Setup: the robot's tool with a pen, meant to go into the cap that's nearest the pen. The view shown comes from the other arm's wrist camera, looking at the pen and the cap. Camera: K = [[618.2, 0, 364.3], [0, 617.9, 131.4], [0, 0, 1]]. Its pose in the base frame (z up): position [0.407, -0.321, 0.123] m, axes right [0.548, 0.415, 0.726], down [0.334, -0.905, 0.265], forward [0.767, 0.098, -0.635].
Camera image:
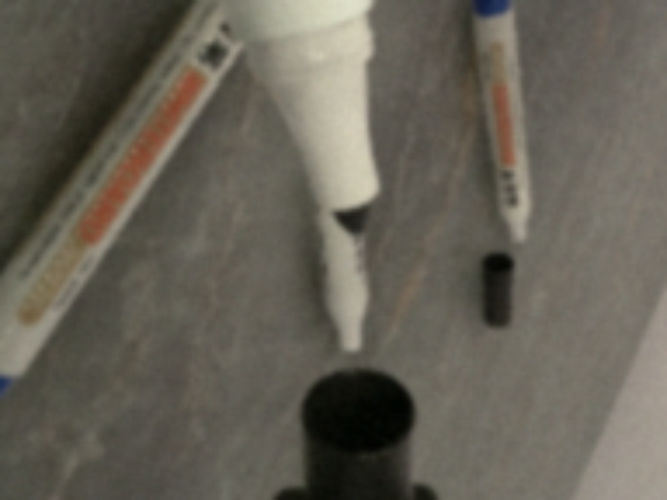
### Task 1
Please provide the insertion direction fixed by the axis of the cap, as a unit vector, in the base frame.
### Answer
[0.58, -0.81, 0.02]
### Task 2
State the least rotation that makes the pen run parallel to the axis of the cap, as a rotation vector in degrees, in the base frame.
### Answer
[7, 5, -9]
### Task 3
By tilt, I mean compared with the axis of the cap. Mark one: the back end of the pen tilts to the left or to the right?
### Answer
left
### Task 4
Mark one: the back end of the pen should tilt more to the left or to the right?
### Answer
right
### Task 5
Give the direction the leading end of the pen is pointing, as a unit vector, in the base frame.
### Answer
[0.69, -0.70, 0.17]
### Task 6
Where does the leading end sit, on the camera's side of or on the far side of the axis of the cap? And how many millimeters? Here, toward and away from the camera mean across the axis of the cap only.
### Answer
0.0 mm
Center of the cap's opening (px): (358, 408)
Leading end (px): (357, 234)
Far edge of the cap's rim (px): (357, 372)
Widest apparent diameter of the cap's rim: 101 px
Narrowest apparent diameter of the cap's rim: 77 px
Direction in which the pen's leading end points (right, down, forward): [0.21, 0.91, 0.36]
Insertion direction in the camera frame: [0.00, 0.94, 0.35]
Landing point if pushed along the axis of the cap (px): (358, 408)
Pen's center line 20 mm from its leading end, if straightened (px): (357, 52)
